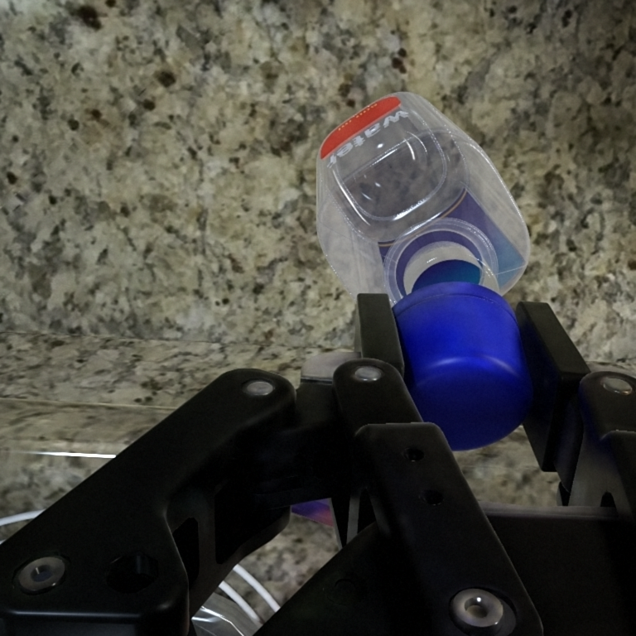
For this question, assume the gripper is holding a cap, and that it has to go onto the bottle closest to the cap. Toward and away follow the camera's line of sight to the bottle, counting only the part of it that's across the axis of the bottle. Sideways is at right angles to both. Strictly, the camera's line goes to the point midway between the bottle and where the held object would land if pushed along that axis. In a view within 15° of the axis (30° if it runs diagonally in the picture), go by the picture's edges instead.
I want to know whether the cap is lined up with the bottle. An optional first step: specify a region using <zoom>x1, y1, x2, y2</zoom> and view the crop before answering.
<zoom>250, 180, 560, 490</zoom>
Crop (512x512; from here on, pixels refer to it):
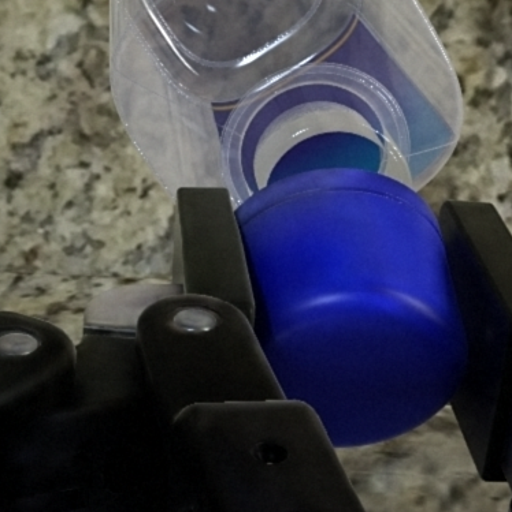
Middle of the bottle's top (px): (332, 196)
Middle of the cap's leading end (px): (326, 252)
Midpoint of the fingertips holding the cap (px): (320, 255)
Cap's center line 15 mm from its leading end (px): (340, 333)
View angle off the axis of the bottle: 23°
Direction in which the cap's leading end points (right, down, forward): [0.01, -0.67, 0.74]

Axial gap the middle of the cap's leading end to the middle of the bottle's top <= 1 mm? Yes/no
No
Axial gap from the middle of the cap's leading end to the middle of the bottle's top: 27.8 mm
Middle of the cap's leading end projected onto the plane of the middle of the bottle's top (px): (298, 181)

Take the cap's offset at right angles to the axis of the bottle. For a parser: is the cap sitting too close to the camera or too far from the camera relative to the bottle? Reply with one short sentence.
It is too close to the camera.

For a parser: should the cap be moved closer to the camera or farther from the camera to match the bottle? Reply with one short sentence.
It should be moved farther from the camera.

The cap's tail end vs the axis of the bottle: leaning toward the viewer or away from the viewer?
Away

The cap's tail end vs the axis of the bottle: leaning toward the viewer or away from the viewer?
Away

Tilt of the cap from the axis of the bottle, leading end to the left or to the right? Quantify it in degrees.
9° right

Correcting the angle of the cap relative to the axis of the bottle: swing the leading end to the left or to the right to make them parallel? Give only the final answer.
Left
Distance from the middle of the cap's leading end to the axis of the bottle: 6.2 mm
